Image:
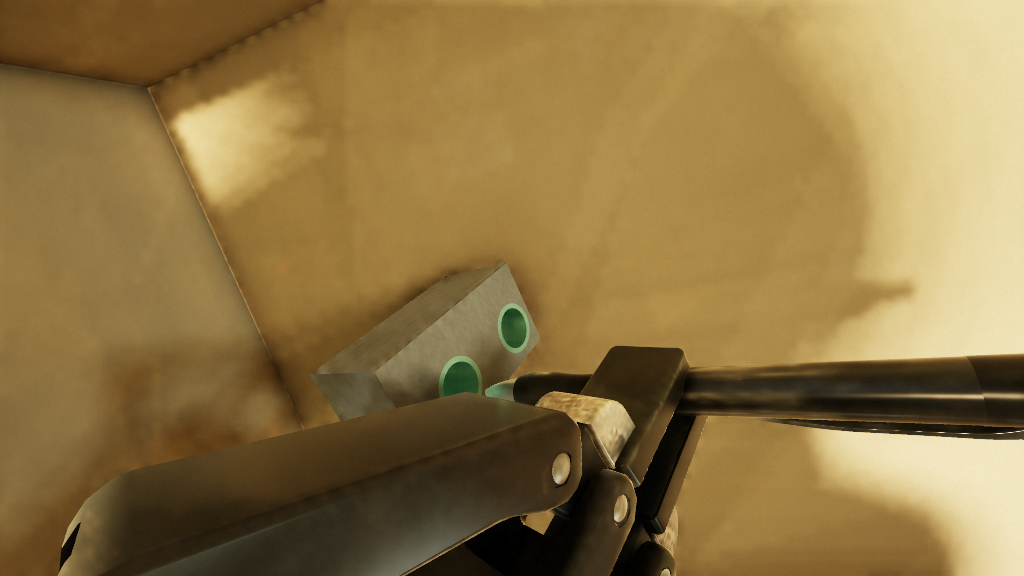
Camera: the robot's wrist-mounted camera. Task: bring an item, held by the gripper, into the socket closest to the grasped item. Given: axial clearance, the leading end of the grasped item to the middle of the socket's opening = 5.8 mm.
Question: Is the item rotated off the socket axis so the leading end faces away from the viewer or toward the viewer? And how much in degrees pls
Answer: 0°
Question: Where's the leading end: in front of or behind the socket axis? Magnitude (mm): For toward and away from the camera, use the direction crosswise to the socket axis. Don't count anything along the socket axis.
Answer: behind, 7 mm
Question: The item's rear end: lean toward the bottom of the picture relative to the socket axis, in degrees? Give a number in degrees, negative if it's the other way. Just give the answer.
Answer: -1
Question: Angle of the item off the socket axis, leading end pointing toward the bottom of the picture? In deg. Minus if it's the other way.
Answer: 1
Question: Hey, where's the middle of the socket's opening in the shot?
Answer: x=461, y=385
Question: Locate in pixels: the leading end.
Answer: x=486, y=392
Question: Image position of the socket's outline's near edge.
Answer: x=443, y=385
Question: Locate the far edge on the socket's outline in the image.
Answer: x=478, y=385
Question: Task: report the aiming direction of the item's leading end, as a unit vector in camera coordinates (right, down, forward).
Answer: [-0.77, 0.17, 0.62]
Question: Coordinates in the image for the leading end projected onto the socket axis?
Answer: x=473, y=385
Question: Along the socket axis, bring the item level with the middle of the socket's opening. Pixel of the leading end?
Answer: x=475, y=392
